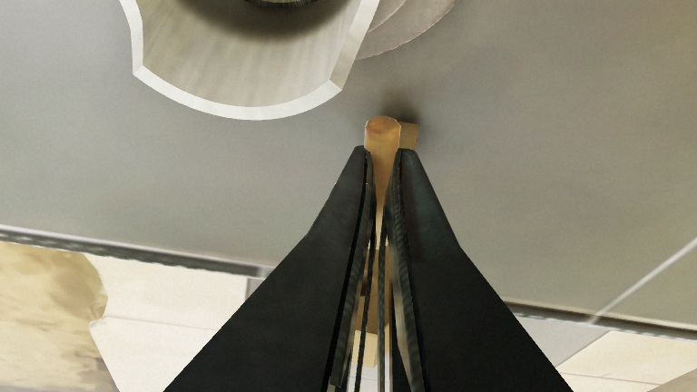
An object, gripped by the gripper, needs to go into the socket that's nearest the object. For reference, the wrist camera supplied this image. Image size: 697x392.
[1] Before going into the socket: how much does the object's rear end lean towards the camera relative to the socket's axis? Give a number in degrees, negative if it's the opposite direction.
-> -5
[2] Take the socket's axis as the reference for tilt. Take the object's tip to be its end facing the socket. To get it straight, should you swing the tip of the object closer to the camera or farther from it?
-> farther
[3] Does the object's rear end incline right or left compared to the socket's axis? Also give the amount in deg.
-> 1° left
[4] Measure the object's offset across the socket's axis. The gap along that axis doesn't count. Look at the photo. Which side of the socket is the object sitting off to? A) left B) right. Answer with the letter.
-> B
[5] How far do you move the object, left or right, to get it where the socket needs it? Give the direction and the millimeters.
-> 3.6 mm left
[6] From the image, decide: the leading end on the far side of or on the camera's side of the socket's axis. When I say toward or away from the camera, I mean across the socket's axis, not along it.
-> far side
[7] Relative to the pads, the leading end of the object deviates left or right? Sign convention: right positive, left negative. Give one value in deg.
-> 0
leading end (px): (374, 240)
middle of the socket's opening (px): (358, 281)
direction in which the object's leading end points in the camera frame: [-0.01, 0.72, 0.69]
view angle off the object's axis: 41°
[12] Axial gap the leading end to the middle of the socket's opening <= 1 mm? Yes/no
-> no
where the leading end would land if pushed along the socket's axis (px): (371, 274)
